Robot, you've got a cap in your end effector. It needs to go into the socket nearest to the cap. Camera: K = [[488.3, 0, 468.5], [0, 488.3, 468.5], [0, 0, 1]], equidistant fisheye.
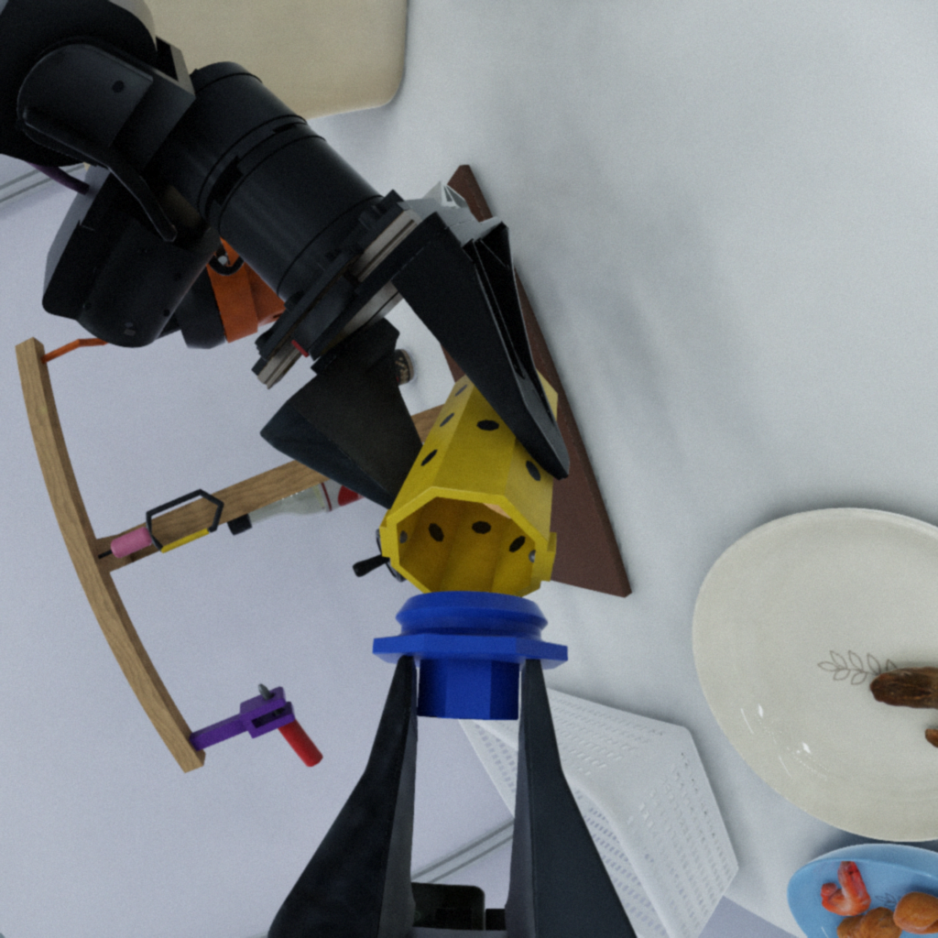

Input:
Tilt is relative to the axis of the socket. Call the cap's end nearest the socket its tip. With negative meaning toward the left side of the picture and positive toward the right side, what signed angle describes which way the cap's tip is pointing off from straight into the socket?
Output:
-11°

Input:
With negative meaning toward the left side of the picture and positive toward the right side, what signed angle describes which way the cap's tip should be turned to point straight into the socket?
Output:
+11°

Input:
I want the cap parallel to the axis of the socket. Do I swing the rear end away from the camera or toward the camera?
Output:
Toward

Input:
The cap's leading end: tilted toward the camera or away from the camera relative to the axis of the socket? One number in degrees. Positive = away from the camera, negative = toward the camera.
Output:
-27

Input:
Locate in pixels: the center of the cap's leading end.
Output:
[472, 607]

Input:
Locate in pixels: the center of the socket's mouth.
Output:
[464, 556]

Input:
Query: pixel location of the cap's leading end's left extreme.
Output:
[402, 602]

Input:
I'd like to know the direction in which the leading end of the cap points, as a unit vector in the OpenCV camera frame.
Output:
[0.04, -0.88, 0.48]

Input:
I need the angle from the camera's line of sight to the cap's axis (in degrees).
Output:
78°

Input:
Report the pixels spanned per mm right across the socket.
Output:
3.5

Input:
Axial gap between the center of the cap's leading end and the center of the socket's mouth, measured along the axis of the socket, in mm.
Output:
19 mm

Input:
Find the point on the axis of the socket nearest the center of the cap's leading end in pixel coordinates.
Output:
[451, 604]

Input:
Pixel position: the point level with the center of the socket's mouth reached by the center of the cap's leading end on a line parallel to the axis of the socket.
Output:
[483, 558]
